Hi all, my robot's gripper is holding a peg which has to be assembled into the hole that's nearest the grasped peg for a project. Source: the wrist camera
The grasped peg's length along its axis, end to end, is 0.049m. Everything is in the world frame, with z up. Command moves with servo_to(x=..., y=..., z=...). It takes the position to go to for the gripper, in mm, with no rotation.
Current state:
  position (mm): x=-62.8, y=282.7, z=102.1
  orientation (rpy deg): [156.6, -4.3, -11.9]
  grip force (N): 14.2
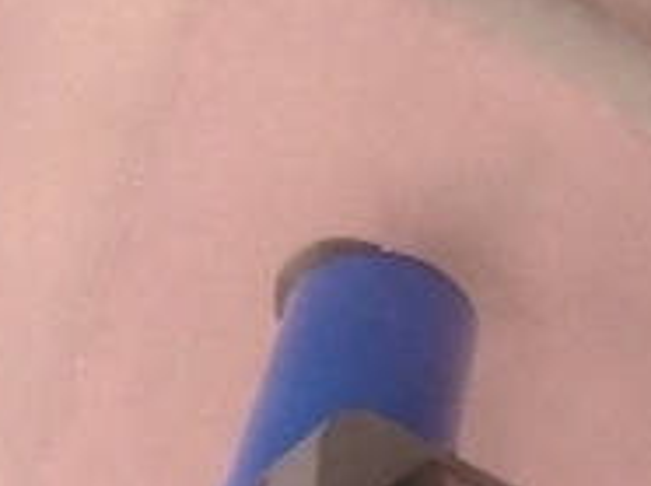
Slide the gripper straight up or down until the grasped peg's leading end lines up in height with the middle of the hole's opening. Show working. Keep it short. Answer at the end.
Now at x=-62.8, y=282.7, z=102.1
Move by x=0.0, y=0.0, z=-8.8
x: -62.8 + 0.0 = -62.8
y: 282.7 + 0.0 = 282.7
z: 102.1 - 8.8 = 93.3
Answer: servo_to(x=-62.8, y=282.7, z=93.3)
